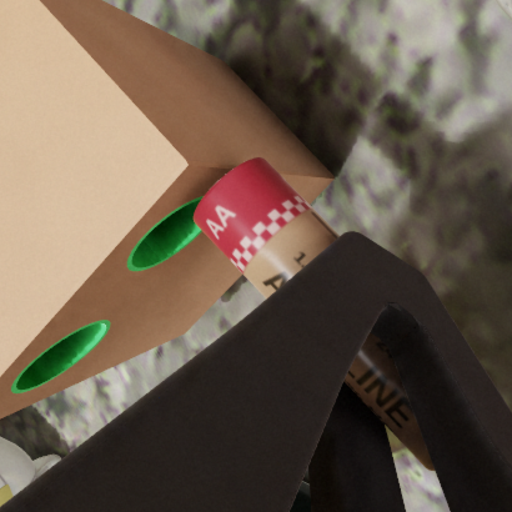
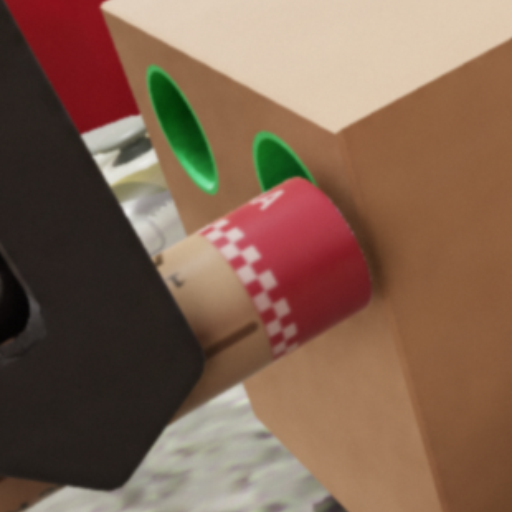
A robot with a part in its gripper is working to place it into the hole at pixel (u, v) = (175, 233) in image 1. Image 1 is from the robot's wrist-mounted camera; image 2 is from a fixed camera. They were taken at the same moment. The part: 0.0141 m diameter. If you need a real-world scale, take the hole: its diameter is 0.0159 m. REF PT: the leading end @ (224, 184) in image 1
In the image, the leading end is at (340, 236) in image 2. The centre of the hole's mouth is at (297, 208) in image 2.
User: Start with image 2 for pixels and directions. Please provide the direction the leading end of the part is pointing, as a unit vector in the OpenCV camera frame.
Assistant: [0.86, -0.50, 0.12]

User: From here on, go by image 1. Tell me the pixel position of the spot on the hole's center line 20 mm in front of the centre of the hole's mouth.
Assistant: (258, 326)

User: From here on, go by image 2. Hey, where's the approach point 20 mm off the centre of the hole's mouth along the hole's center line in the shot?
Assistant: (130, 299)

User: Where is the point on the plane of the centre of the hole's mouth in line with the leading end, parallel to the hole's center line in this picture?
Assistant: (353, 229)

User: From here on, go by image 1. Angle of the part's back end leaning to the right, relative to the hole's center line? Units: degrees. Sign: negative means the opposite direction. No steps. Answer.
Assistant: 1

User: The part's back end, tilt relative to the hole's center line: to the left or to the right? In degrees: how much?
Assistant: 1° right

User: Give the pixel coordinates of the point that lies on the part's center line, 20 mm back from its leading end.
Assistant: (315, 279)

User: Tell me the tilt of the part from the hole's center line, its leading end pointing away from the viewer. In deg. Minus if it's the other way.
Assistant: -1

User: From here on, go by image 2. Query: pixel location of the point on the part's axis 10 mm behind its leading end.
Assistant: (251, 288)

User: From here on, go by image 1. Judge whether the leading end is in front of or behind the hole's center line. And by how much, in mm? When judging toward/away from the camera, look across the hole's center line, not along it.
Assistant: 7 mm in front

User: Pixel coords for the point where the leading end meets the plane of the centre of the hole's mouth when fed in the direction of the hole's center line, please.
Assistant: (218, 178)

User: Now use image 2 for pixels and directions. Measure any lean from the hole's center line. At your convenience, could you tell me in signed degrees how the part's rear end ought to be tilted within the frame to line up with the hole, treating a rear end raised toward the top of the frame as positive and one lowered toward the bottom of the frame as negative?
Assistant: +2°

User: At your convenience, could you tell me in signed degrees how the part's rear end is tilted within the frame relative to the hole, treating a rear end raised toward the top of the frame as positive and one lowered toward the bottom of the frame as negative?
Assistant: -2°
